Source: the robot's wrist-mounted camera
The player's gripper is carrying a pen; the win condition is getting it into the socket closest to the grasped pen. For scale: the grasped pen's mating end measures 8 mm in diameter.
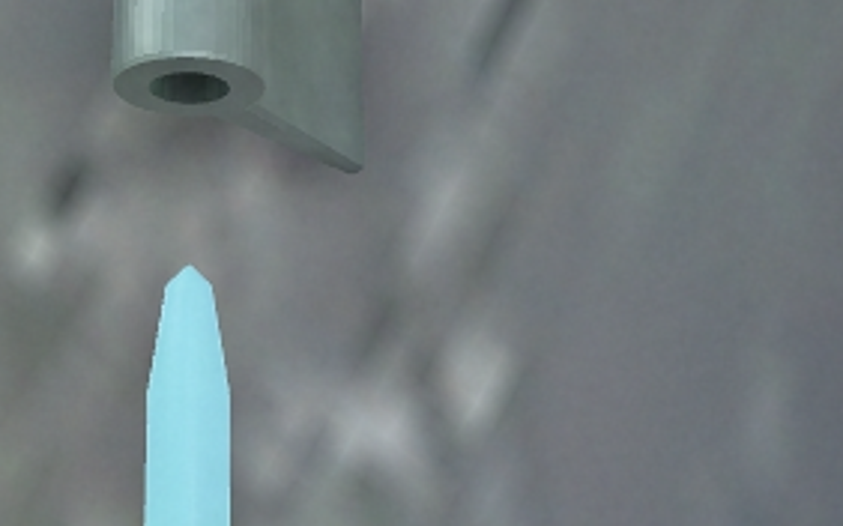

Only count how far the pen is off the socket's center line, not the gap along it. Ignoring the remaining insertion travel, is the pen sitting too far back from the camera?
No.
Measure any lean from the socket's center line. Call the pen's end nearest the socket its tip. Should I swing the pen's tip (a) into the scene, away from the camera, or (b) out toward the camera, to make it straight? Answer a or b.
a
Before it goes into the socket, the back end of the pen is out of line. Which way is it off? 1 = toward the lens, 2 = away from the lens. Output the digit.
2
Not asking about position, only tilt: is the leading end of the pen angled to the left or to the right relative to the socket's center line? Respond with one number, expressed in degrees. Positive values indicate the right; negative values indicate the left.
0
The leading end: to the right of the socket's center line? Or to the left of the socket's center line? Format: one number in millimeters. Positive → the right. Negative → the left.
+0.2
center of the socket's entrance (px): (189, 88)
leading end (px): (189, 263)
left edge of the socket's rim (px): (147, 87)
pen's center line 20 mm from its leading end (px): (187, 466)
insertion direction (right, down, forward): [0.01, -0.99, 0.16]
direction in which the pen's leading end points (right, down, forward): [0.01, -1.00, 0.07]
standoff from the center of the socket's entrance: 19.8 mm
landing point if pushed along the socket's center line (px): (191, 75)
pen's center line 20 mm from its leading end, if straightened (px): (186, 467)
